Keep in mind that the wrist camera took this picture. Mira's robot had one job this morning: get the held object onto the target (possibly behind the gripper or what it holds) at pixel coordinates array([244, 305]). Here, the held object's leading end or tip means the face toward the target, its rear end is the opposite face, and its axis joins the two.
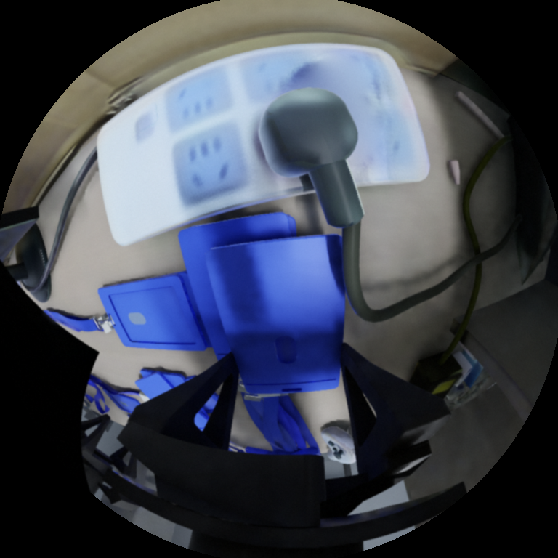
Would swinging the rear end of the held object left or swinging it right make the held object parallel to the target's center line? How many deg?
1 degree right
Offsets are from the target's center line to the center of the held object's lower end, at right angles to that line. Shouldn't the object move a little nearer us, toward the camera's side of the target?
Yes
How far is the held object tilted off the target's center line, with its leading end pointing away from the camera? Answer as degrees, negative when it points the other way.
0
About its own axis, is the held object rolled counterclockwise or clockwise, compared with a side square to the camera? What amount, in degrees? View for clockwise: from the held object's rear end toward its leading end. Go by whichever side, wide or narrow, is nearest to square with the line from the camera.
8 degrees counterclockwise
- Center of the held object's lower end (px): (284, 333)
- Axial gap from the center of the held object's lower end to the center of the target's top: 17 mm
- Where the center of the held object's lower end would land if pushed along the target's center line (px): (284, 317)
